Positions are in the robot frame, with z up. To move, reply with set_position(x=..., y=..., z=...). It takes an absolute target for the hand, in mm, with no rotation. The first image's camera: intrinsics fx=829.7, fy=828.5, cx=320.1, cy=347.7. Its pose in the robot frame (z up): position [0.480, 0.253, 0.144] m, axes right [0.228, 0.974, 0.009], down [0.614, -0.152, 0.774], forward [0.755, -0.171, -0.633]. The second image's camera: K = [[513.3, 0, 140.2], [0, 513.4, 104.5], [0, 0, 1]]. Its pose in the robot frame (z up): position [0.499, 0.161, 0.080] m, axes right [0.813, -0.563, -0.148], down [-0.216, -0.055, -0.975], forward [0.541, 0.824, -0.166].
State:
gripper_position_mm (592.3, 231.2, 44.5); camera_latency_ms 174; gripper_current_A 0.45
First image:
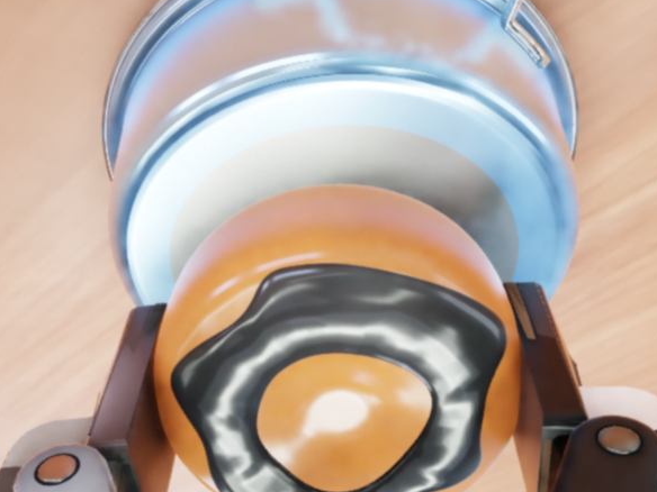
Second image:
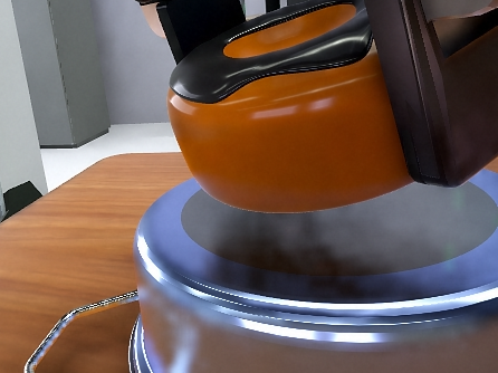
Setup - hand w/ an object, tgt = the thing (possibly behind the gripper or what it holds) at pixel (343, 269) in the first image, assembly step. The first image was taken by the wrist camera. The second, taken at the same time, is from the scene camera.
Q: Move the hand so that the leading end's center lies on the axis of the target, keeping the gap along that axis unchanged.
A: set_position(x=592.3, y=232.7, z=44.5)
